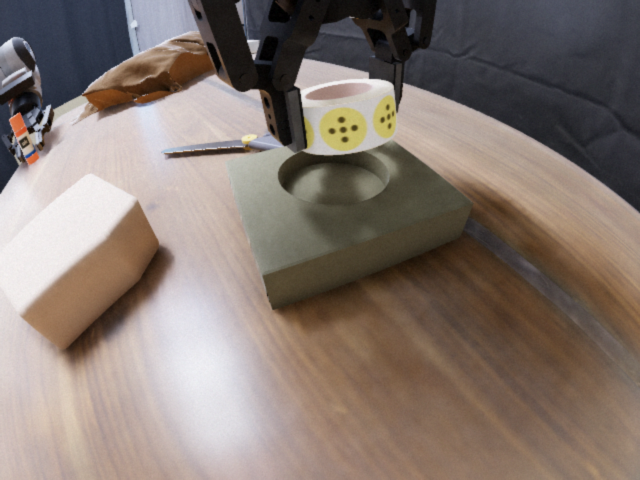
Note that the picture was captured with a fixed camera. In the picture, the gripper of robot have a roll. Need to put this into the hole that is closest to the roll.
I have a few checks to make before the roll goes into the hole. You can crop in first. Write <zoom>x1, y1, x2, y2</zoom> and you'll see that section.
<zoom>240, 50, 440, 250</zoom>
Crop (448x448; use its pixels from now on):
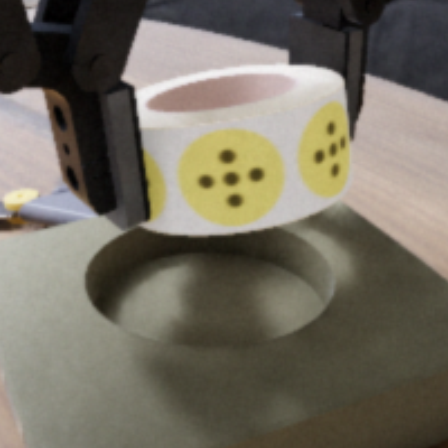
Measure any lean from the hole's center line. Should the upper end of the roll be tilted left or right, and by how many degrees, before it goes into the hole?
Right, 10 degrees
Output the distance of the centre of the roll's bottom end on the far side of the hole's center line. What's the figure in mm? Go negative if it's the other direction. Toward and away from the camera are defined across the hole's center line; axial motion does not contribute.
16.3
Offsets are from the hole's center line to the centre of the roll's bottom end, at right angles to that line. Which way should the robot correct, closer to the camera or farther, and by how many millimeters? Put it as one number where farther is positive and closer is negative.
-16.3 mm
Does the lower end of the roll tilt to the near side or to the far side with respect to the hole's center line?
near side
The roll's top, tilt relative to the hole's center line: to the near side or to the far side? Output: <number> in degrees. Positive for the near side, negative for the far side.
-3
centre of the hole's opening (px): [209, 270]
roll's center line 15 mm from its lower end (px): [228, 134]
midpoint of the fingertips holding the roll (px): [228, 164]
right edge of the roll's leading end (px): [351, 172]
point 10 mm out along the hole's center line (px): [209, 237]
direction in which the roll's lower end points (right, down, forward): [0.19, 0.73, 0.65]
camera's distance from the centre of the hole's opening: 17.2 cm
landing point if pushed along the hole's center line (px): [235, 242]
